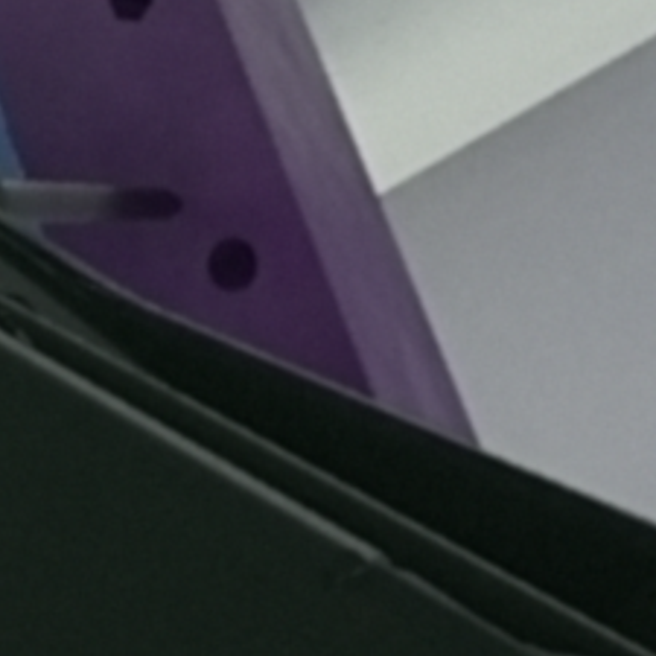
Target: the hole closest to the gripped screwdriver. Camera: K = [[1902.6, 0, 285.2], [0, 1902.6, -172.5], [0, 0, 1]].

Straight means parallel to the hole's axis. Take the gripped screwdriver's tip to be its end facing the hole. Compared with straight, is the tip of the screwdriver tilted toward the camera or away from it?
The tip is tilted 4° away from the camera.
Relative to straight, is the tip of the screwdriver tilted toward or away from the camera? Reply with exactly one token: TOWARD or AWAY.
AWAY
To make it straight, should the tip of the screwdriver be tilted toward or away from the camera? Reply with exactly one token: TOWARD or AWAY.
TOWARD
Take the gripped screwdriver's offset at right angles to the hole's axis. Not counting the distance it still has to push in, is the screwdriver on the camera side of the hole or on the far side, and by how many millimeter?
On the far side, 6 mm.
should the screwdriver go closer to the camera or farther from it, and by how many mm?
closer to the camera, 6 mm
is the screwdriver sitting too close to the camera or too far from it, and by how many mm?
too far from the camera, 6 mm
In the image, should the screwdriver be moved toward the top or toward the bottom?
Bottom
